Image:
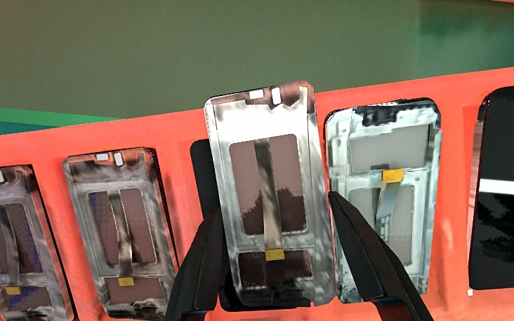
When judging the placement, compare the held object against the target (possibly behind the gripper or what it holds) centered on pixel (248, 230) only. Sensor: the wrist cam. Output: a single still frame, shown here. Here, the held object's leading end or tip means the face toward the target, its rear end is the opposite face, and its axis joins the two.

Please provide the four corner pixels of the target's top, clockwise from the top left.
[186, 140], [283, 128], [302, 308], [221, 313]
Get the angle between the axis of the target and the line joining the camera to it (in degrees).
36°
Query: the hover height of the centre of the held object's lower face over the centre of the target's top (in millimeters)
12.2 mm
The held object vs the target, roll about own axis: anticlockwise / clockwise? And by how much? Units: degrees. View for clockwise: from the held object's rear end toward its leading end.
anticlockwise, 1°
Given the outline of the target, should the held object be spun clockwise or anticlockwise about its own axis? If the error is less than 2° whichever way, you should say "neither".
neither
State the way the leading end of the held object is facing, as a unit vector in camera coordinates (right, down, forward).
[0.05, -0.13, 0.99]
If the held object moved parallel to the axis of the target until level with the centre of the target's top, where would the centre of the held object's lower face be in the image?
[272, 196]
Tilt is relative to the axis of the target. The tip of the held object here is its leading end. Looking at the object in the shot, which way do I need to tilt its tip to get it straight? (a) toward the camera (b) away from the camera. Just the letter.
a
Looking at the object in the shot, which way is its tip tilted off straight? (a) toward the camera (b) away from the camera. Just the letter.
b
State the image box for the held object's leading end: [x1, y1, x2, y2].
[201, 79, 335, 303]
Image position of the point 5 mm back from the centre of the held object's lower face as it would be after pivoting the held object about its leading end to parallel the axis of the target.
[273, 206]
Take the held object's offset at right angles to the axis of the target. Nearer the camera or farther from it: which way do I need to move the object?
Farther from it.
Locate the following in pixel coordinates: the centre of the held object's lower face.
[272, 203]
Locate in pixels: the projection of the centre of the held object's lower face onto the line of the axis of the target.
[246, 241]
